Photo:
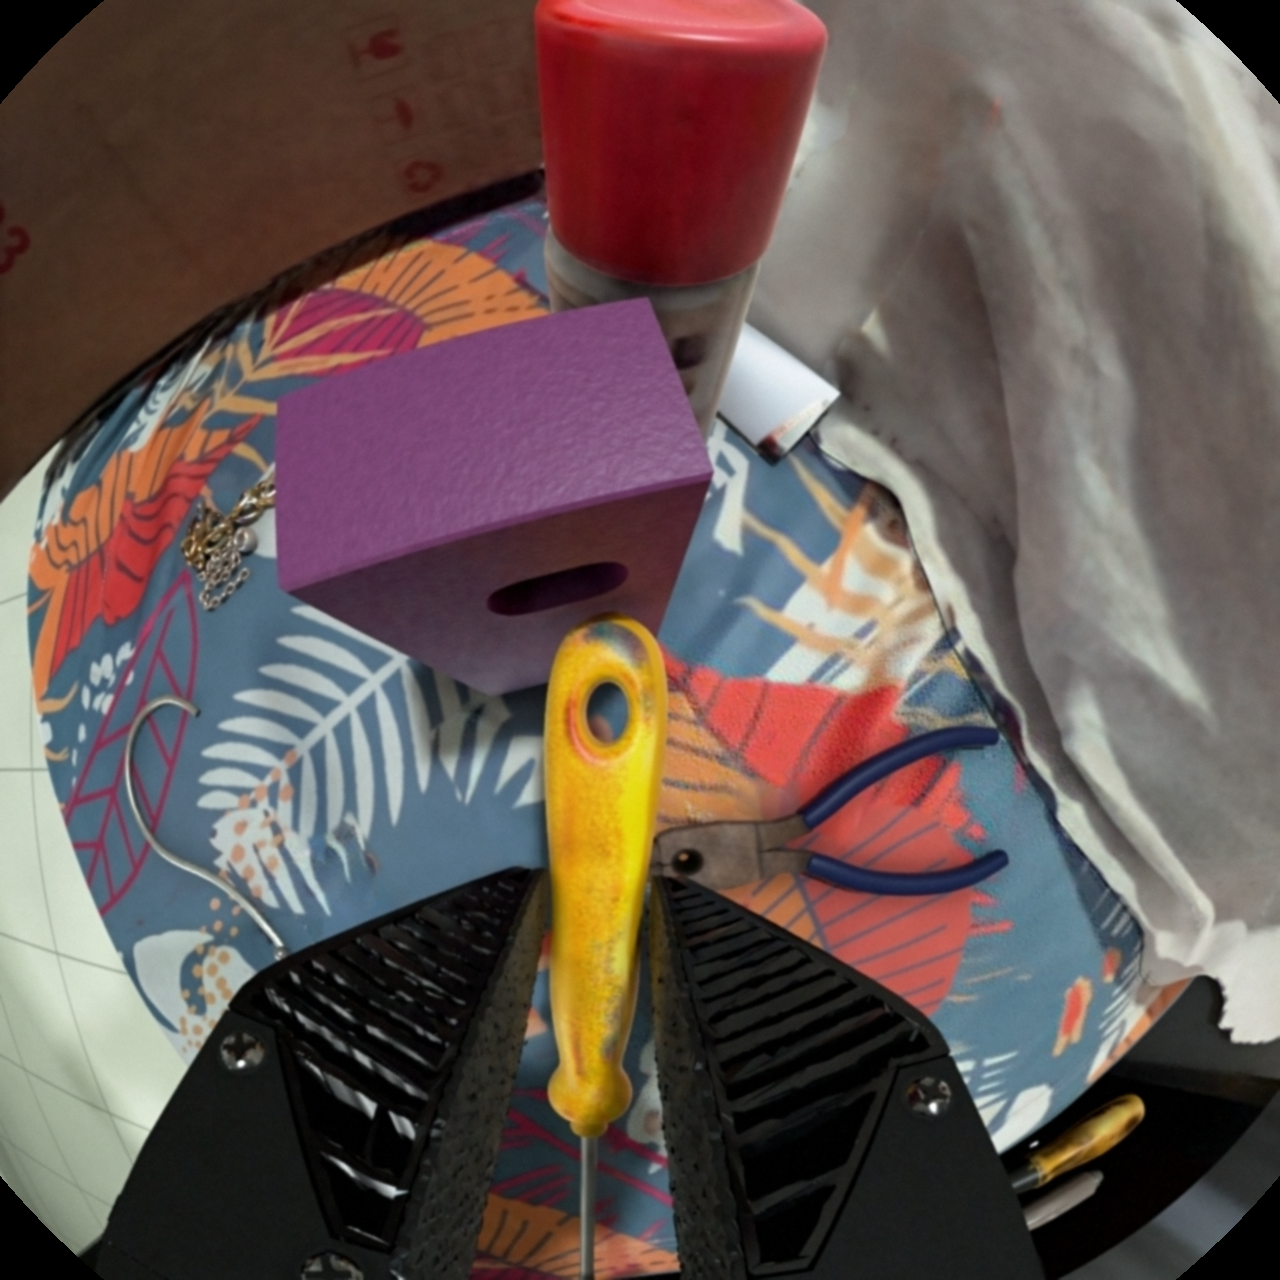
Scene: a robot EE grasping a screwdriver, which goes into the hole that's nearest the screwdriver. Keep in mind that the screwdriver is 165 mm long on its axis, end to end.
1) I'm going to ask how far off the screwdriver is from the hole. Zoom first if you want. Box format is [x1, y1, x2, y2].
[330, 440, 950, 1060]
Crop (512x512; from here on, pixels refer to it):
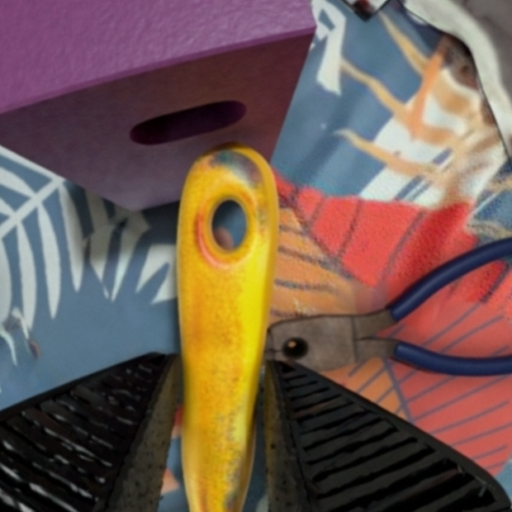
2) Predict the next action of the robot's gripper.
Swing the screwdriver's tail end 18.0° to the right and 4.2° toward the viewer, pivoting on its leading end. Move the screwdriver 7 mm to the left and 12 mm toward the viewer. Then guide it straight in.
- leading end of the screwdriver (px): (233, 141)
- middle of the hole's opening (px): (188, 124)
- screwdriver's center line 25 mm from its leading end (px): (225, 271)
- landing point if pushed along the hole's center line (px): (230, 131)
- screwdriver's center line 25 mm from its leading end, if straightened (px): (267, 267)
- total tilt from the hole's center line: 18.4°
